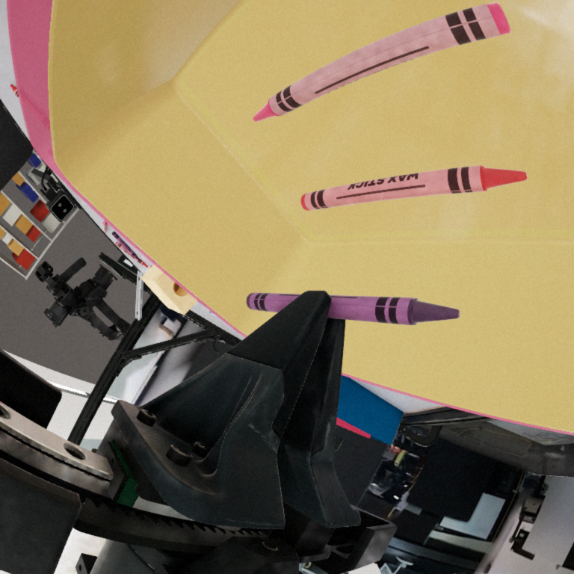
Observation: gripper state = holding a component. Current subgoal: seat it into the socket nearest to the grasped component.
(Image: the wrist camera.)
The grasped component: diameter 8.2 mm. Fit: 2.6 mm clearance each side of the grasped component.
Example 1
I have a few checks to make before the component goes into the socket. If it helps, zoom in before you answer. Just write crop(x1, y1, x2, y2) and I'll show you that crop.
crop(130, 180, 330, 380)
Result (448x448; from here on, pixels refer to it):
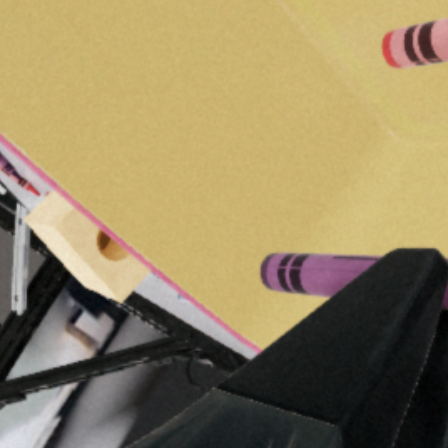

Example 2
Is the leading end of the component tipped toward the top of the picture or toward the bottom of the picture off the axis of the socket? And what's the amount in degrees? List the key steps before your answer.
Leading end at [274, 271]
20 mm back along its center line: [337, 276]
If it were straight, that would be at [335, 284]
The difference has a component of 8.5 px toward the top of the picture
At about 5.33 px/mm, that's 8.5 / 5.33 = 1.6 mm
Its back end leans asin(1.6 / 20) = 5° that way, so its leading end points toward the bottom of the picture
Answer: 5° down

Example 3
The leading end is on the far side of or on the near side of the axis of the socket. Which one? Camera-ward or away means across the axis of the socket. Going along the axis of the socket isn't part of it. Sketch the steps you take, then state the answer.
Leading end at [274, 271], socket at [116, 239]
Gap along the axis ≈ 84.4 mm
Pushed straight in, it lands at [122, 238]
Its miss has a component of 5.7 px to the far side
Scale that way ≈ 2.87 px/mm
Offset = 5.7 / 2.87 = 2.0 mm
Answer: Far side

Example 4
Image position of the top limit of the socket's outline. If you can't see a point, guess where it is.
[121, 218]

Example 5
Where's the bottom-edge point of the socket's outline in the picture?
[112, 260]

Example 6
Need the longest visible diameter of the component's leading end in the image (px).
38

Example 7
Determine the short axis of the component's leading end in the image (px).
30

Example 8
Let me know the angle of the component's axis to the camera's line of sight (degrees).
36

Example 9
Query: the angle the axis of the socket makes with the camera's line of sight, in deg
22

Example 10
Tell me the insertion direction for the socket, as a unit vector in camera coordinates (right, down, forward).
[-0.66, -0.08, 0.74]

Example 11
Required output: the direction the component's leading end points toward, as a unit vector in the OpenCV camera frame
[-0.68, -0.01, 0.73]
